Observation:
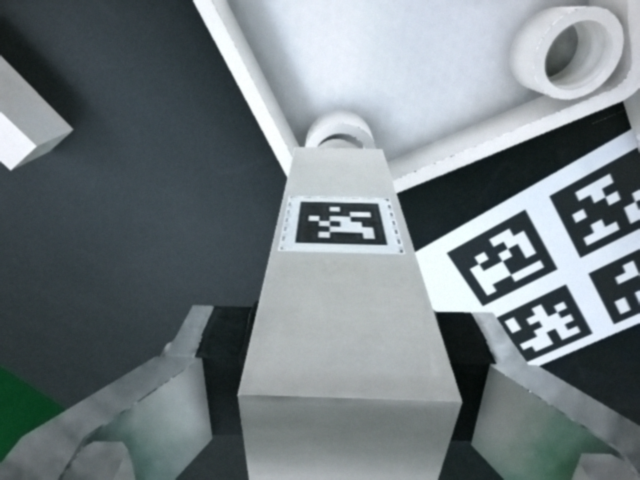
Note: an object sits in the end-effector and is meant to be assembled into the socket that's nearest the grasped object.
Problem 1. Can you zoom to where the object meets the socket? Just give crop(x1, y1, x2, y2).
crop(220, 110, 420, 310)
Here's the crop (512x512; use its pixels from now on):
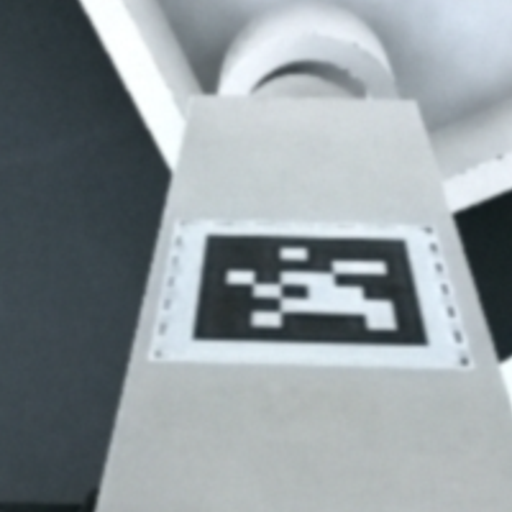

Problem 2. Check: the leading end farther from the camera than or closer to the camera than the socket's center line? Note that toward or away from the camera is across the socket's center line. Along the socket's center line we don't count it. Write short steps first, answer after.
Leading end at (297, 133), socket at (308, 131)
Gap along the axis ≈ 10.4 mm
Pushed straight in, it lands at (296, 113)
Its miss has a component of 18.7 px closer to the camera
Scale that way ≈ 5.68 px/mm
Offset = 18.7 / 5.68 = 3.3 mm
So: closer

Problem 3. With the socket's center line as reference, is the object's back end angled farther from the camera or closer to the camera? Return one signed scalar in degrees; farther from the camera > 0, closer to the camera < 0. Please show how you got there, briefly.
Leading end at (297, 133)
50 mm back along its center line: (301, 283)
If it were straight, that would be at (301, 267)
The difference has a component of 16.3 px farther from the camera
At about 7.49 px/mm, that's 16.3 / 7.49 = 2.2 mm
Its back end leans asin(2.2 / 50) = 3° that way, so its leading end points closer to the camera
So: 3

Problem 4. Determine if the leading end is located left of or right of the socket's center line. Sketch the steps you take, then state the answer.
Leading end at (297, 133), socket at (308, 131)
Gap along the axis ≈ 10.4 mm
Pushed straight in, it lands at (296, 113)
Its miss has a component of 10.8 px left
Scale that way ≈ 5.87 px/mm
Offset = 10.8 / 5.87 = 1.8 mm
So: left

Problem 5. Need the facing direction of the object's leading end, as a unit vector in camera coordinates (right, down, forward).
[0.02, -0.53, 0.85]

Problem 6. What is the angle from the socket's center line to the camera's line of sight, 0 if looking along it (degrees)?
18 degrees

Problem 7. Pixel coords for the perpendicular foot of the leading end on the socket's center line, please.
(309, 152)

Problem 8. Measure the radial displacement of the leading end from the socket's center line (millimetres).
3.8 mm
